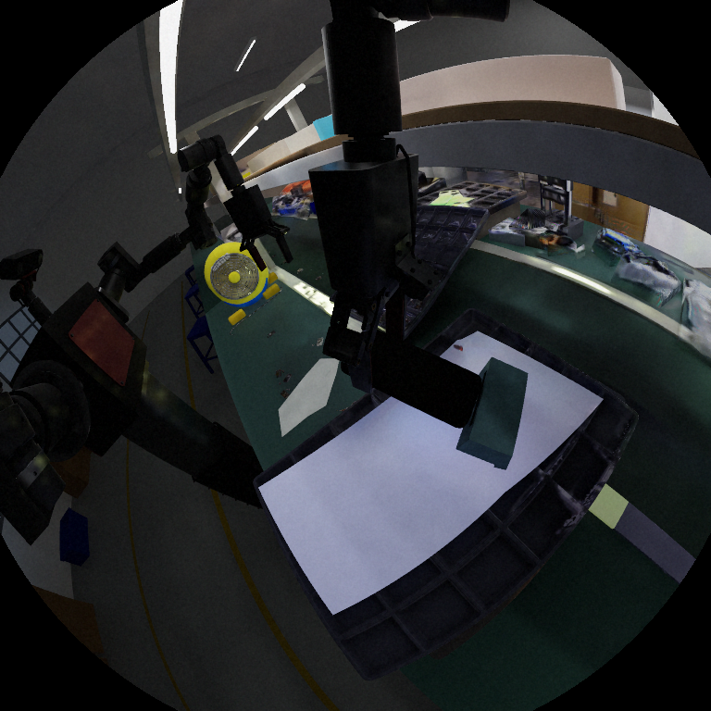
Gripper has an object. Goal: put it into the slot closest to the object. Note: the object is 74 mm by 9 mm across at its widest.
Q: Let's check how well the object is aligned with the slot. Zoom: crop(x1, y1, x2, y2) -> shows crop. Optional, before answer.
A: crop(330, 270, 550, 490)
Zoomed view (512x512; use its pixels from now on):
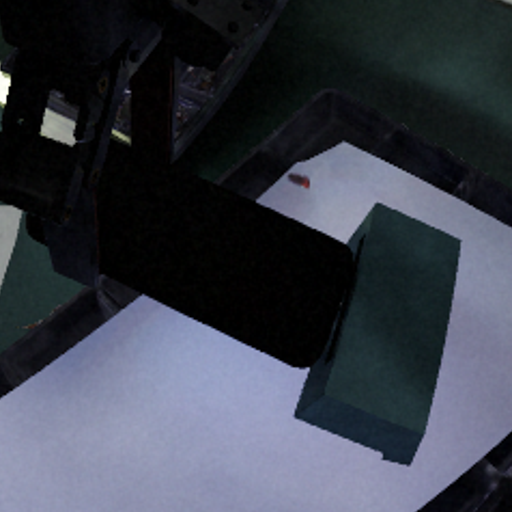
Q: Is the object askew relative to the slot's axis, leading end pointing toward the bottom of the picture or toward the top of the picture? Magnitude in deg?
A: 2° down
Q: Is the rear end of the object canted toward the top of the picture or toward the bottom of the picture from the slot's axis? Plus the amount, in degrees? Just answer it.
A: 2° up
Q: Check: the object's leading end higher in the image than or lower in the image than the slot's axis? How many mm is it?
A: 7 mm lower
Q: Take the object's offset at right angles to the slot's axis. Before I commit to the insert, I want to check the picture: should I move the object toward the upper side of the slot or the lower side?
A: Move it toward the upper side in the picture.
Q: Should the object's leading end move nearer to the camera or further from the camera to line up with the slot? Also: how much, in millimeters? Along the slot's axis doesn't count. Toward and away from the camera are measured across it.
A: Can't tell exactly from this view: somewhere between 5 mm nearer and 16 mm further. I'd look again from closer, or from another side.
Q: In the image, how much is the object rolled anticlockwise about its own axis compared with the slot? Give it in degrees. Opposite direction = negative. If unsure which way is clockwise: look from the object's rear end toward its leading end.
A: 7
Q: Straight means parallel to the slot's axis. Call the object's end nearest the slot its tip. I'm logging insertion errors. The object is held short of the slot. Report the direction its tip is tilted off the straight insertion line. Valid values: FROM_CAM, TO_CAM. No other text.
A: TO_CAM
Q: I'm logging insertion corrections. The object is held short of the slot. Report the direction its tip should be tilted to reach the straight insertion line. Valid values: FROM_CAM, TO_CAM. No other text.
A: FROM_CAM
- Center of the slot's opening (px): (347, 296)
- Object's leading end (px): (338, 308)
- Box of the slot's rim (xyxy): [323, 231, 366, 366]
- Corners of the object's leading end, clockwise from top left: (357, 255), (322, 359), (315, 367), (351, 264)
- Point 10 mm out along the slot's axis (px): (329, 288)
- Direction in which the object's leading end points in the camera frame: [0.86, 0.40, -0.32]
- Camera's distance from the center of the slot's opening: 32.5 cm
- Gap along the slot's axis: 4 mm
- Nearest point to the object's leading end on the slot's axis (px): (339, 293)
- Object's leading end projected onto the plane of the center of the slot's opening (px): (345, 312)
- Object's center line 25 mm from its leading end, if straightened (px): (292, 289)
